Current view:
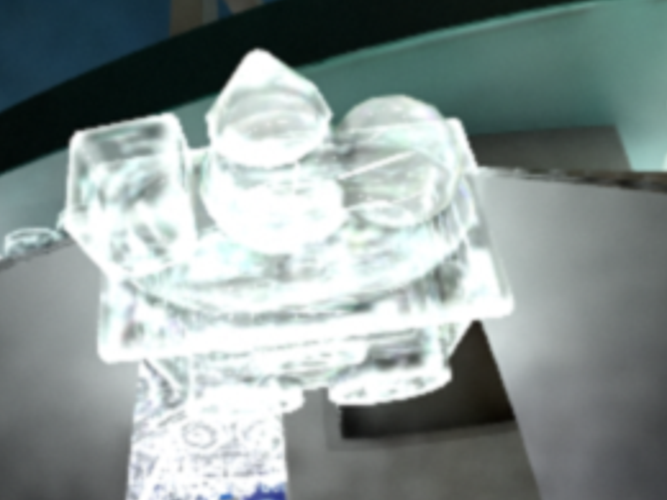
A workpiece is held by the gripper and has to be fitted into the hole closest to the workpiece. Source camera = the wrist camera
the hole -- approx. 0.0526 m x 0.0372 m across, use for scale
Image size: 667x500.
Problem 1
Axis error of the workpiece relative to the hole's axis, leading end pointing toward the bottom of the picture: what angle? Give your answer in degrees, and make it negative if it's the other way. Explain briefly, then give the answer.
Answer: Leading end at [310, 334]
50 mm back along its center line: [279, 211]
If it were straight, that would be at [282, 237]
The difference has a component of 26.9 px toward the top of the picture
At about 7.2 px/mm, that's 26.9 / 7.2 = 3.7 mm
Its back end leans asin(3.7 / 50) = 4° that way, so its leading end points toward the bottom of the picture
Answer: 4

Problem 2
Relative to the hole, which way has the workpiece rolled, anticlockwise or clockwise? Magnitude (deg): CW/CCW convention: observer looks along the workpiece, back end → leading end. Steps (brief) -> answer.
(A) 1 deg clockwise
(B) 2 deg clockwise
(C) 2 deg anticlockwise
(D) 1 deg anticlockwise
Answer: Across its leading end, its midline runs from [221, 346] to [400, 320]
Matched to the hole, that would run from [221, 343] to [400, 323]
So it's rolled about 2° anticlockwise
Answer: C

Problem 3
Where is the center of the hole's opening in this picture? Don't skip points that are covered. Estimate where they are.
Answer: [440, 354]

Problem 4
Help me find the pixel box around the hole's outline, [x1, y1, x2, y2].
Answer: [326, 270, 553, 443]

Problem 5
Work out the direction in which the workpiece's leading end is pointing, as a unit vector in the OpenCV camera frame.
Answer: [0.17, 0.39, 0.90]

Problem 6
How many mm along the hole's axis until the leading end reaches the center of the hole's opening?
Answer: Unclear when looking along the axis: probably 21 to 37 mm. A look from the side would help.

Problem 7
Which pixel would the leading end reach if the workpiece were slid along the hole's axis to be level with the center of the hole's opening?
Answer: [317, 358]

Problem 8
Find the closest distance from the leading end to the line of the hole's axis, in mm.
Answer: 30.1
